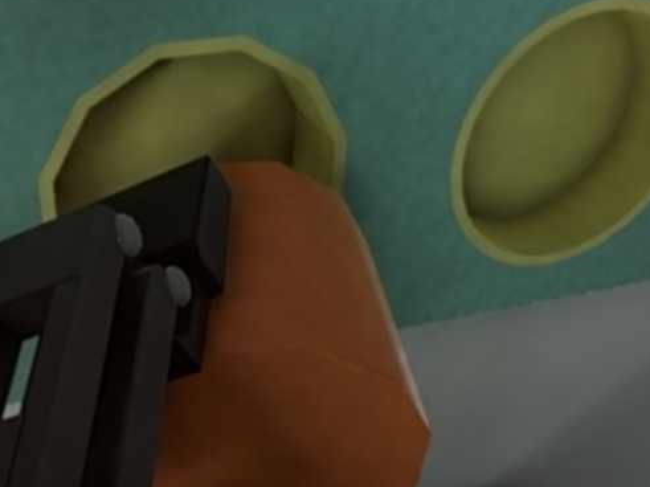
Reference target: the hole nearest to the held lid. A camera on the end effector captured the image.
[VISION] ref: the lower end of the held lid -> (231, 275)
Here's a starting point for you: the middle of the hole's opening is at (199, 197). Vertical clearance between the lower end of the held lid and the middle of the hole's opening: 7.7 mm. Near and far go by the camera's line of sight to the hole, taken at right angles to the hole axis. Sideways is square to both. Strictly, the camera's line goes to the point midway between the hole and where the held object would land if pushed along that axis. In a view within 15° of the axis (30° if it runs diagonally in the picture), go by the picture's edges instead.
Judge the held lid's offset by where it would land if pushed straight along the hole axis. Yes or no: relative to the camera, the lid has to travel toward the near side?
Yes
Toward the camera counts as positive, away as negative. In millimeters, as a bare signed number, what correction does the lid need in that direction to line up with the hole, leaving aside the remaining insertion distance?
10.5
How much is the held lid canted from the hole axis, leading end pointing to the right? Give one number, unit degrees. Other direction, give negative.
16
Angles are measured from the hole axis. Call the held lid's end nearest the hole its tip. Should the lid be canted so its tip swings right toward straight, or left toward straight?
Left
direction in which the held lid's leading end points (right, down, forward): [-0.07, -0.68, 0.73]
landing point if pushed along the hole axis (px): (215, 252)
